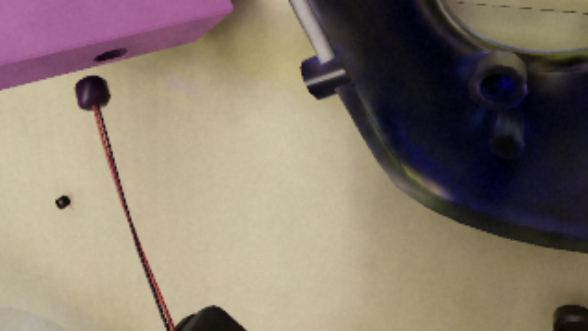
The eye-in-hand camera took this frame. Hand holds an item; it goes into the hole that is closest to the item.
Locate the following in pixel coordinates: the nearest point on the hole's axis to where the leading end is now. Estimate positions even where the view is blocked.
(117, 72)

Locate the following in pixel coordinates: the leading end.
(89, 81)

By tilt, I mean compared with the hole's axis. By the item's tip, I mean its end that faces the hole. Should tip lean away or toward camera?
toward

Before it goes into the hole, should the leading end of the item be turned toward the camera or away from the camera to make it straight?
toward

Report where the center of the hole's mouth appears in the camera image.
(111, 54)

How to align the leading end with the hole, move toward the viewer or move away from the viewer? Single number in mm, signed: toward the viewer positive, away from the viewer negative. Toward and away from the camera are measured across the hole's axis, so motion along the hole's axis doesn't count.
-0.8

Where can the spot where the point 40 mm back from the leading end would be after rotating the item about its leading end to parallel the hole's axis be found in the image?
(159, 292)

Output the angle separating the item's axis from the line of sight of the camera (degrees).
64.0°

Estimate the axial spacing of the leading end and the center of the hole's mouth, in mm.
3.7 mm

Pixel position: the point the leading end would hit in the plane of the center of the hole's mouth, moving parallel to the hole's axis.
(83, 63)

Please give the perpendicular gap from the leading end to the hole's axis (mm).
5.6 mm
